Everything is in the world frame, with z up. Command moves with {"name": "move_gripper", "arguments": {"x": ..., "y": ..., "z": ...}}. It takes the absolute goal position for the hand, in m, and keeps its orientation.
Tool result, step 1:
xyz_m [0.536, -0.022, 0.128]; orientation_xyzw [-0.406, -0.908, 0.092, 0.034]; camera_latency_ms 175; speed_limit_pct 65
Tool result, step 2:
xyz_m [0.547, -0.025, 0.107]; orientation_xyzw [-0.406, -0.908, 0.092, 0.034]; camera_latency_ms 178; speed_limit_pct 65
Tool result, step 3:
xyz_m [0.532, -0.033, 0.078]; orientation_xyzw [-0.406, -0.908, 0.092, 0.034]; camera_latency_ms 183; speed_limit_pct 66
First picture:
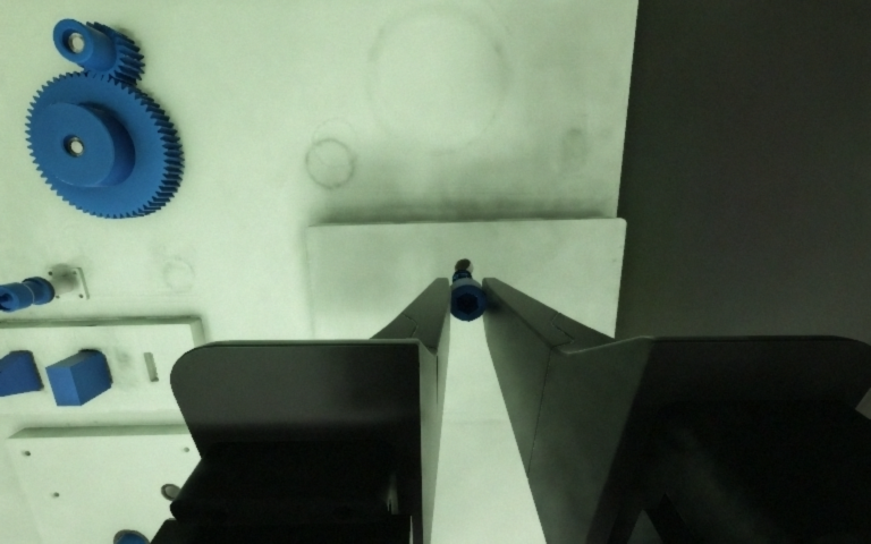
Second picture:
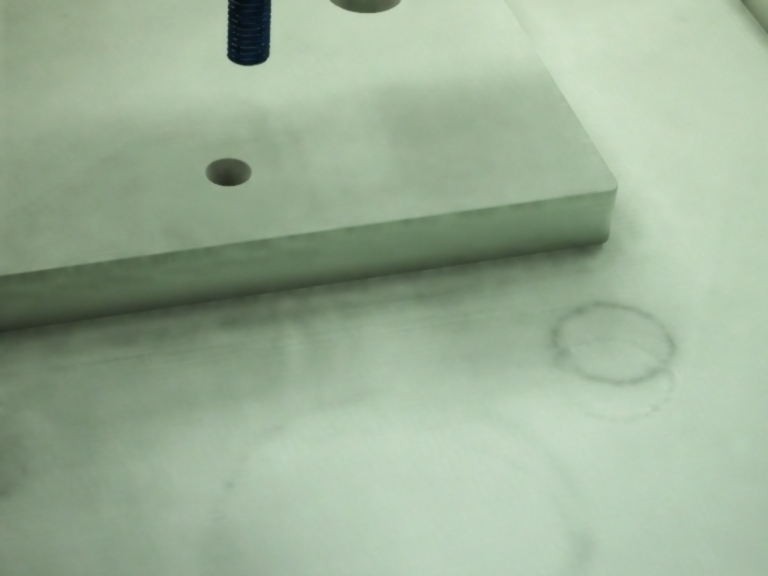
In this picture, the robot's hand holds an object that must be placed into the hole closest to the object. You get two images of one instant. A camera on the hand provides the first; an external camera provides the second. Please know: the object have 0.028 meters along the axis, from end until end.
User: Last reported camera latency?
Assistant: 183 ms
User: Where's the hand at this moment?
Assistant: [0.532, -0.033, 0.078]
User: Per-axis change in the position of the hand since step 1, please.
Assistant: [-0.004, -0.011, -0.050]
